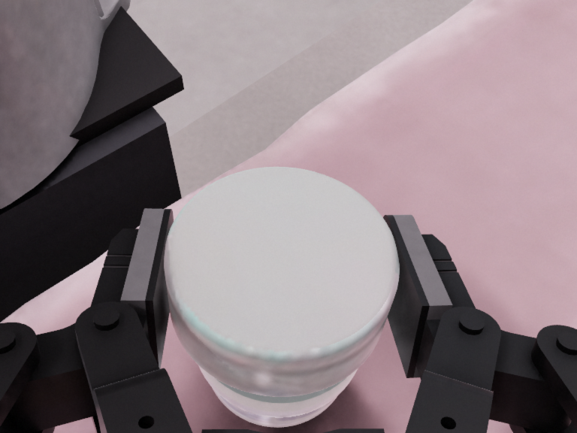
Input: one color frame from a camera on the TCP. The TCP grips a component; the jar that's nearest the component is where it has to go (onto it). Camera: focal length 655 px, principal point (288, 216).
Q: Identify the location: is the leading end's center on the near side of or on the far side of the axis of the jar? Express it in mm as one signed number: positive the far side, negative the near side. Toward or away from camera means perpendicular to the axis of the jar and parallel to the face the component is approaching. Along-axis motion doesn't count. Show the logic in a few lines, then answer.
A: Leading end at (278, 295), jar at (280, 307)
Gap along the axis ≈ 9.0 mm
Pushed straight on, it lands at (277, 307)
Its miss has a component of 0.8 px to the near side
Scale that way ≈ 3.5 px/mm
Offset = 0.8 / 3.5 = 0.2 mm
So: -0.2

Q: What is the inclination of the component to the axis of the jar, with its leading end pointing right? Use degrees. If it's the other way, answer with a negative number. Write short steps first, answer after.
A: Leading end at (278, 295)
20 mm back along its center line: (283, 249)
If it were straight, that would be at (280, 263)
The difference has a component of 1.7 px right
At about 4.3 px/mm, that's 1.7 / 4.3 = 0.4 mm
Its top leans asin(0.4 / 20) = 1° that way, so its leading end points left
So: -1

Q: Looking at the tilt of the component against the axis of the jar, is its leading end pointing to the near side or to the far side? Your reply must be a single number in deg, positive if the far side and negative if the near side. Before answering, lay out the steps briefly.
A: Leading end at (278, 295)
20 mm back along its center line: (283, 249)
If it were straight, that would be at (280, 263)
The difference has a component of 14.9 px to the far side
At about 3.9 px/mm, that's 14.9 / 3.9 = 3.8 mm
Its top leans asin(3.8 / 20) = 11° that way, so its leading end points to the near side
So: -11
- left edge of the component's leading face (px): (170, 286)
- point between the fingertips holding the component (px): (279, 246)
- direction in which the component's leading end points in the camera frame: [-0.07, 0.63, 0.77]
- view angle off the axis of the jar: 21°
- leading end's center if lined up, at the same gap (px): (281, 294)
